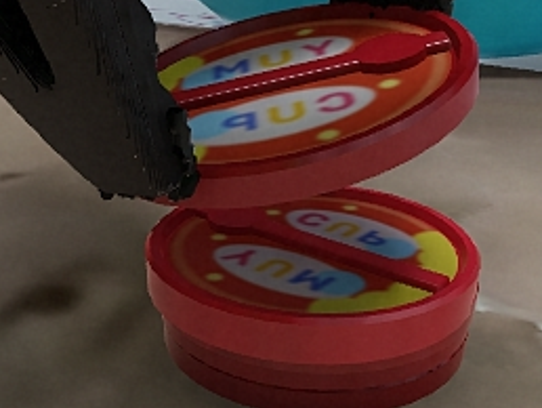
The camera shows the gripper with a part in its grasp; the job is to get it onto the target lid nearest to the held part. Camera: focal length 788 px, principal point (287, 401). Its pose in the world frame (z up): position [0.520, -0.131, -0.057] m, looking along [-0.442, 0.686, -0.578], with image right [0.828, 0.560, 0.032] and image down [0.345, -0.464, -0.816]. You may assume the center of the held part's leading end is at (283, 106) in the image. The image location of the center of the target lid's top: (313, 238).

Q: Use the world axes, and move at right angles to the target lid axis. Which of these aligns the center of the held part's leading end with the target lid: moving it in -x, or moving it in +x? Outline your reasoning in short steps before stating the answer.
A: Move right ≈ 4.9 mm, along [0.84, 0.54, 0.00]
Move away from the camera ≈ 4.3 mm, along [-0.54, 0.84, 0.00]
x: 4.9 × 0.84 + 4.3 × -0.54 = 1.8 mm
=> +x
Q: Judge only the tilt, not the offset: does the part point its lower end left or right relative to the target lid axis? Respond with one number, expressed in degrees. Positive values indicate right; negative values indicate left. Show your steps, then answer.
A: Lower end at (283, 106)
10 mm back along its center line: (267, 27)
If it were straight, that would be at (285, 23)
The difference has a component of 17.7 px left
At about 8.12 px/mm, that's 17.7 / 8.12 = 2.2 mm
Its rear end leans asin(2.2 / 10) = 13° that way, so its lower end points right
=> 13
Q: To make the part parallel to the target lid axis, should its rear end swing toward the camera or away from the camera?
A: away
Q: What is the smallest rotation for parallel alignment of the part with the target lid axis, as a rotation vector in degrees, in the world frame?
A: [-14, 6, 0]
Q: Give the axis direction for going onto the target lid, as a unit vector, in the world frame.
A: [0.00, 0.00, -1.00]
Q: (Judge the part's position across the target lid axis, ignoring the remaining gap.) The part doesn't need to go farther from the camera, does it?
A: Yes, it does.
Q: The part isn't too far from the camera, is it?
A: No, it isn't.
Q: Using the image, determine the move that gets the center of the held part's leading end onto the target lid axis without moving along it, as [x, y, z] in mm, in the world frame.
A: [1.9, 6.2, 0.0]
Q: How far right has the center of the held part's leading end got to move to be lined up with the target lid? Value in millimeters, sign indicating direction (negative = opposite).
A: 4.9
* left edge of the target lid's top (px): (145, 232)
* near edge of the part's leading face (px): (282, 202)
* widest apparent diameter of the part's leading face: 387 px
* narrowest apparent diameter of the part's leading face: 159 px
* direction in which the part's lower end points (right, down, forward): [0.19, 0.71, 0.67]
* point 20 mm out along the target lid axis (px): (320, 100)
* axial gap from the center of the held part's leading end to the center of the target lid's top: 20.1 mm
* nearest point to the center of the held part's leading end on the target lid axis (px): (320, 99)
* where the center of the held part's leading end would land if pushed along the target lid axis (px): (279, 249)
